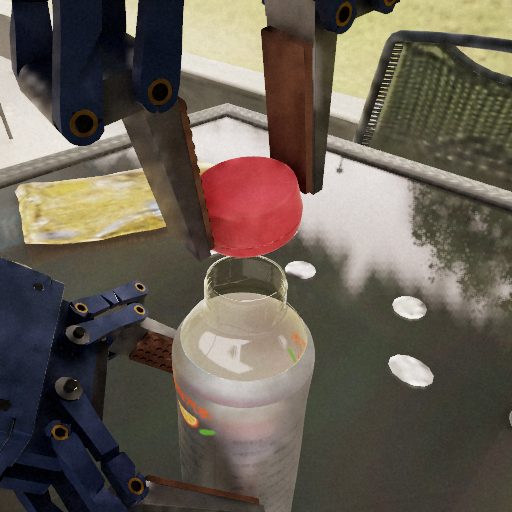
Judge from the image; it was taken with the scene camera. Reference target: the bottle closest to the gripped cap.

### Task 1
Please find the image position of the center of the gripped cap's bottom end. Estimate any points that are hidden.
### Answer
(249, 224)

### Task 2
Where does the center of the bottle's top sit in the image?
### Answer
(246, 276)

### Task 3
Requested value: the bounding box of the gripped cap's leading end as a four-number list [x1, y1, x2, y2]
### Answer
[199, 193, 301, 259]

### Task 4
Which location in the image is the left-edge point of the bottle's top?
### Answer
(206, 274)

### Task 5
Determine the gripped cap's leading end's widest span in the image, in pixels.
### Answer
102 px

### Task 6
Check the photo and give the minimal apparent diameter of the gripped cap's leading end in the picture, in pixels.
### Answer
65 px

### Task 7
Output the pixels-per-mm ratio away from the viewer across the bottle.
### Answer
1.6

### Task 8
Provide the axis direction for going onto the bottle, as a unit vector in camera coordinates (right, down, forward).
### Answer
[-0.04, 0.82, 0.56]

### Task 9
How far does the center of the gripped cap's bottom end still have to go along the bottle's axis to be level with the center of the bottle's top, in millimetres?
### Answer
18 mm

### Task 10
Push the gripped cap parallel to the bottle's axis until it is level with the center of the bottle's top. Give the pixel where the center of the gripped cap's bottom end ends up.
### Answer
(248, 264)

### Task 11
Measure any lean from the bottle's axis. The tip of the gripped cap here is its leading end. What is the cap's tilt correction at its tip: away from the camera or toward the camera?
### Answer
The tip needs 9° toward the camera.

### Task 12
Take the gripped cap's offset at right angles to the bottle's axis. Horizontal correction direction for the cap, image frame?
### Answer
left

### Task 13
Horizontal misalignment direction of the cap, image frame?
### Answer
right

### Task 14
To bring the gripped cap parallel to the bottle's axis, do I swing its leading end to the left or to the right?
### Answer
left

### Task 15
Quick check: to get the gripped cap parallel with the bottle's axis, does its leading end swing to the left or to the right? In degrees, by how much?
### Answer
left, 9°

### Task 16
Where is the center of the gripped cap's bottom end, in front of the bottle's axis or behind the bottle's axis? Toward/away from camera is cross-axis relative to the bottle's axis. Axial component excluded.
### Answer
behind

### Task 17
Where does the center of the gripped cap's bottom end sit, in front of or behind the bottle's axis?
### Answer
behind
